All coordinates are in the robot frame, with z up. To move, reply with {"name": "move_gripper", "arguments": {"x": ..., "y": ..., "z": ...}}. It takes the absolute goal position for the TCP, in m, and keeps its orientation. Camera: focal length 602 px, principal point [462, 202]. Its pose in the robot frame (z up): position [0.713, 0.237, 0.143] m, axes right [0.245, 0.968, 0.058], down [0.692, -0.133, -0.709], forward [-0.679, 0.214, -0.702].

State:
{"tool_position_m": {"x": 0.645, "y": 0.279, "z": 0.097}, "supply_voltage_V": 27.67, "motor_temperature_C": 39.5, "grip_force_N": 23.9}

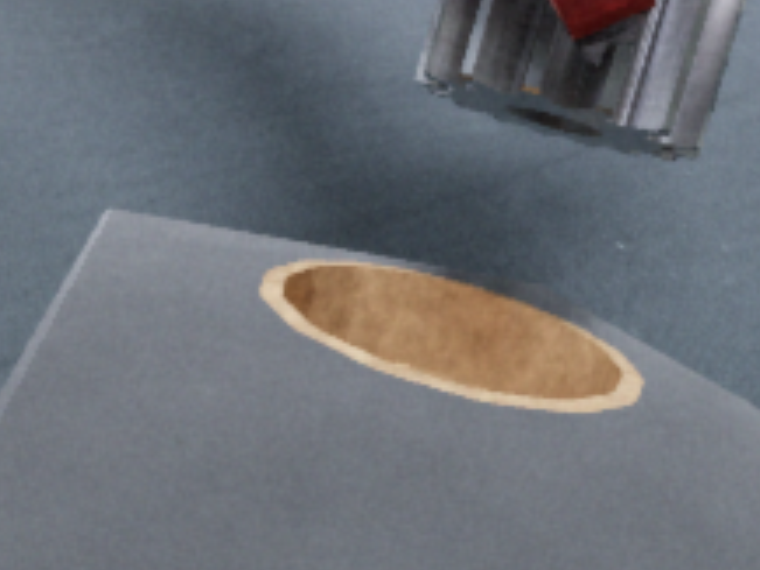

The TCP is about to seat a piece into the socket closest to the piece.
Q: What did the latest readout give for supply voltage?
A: 27.67 V
